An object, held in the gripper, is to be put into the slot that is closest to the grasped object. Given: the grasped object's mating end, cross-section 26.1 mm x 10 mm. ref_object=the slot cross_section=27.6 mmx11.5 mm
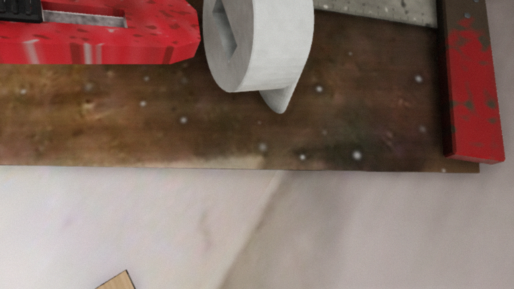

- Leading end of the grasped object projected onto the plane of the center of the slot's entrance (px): (222, 30)
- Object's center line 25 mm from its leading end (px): (132, 23)

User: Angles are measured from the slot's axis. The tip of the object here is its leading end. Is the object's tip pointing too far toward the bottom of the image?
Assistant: Yes
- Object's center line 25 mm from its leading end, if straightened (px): (132, 27)
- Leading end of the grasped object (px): (196, 29)

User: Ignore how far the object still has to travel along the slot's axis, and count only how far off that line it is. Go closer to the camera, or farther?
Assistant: Closer.
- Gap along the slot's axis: 11.7 mm
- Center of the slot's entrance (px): (223, 28)
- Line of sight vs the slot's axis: 67 deg
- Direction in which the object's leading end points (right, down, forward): [0.85, -0.12, 0.51]

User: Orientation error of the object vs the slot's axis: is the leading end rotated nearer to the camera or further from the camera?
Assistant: Further

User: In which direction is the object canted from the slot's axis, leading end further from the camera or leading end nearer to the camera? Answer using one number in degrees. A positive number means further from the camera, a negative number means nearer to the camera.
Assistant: 2
